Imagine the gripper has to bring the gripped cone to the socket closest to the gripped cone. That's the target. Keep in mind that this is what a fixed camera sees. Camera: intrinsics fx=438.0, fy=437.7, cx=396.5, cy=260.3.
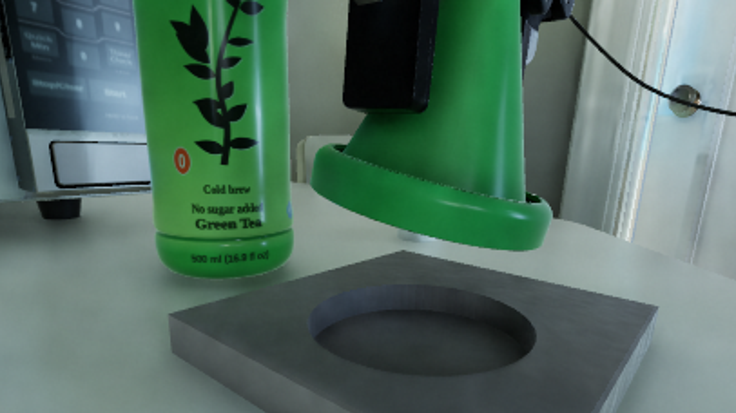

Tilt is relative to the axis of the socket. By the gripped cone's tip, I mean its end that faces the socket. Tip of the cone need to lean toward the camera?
Yes
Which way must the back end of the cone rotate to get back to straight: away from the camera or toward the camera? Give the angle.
Away from the camera, 2°
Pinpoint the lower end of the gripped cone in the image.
(426, 209)
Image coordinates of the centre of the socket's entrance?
(420, 319)
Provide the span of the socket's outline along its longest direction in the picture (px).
229 px
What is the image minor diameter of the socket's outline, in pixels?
91 px
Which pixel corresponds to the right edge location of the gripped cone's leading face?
(538, 238)
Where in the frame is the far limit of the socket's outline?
(422, 284)
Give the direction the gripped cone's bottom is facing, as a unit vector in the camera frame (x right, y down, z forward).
[-0.24, 0.92, 0.29]
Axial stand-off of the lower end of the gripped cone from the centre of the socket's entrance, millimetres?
35 mm
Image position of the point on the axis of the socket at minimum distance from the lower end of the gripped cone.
(427, 209)
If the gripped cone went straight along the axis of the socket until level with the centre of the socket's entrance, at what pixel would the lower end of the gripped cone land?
(419, 318)
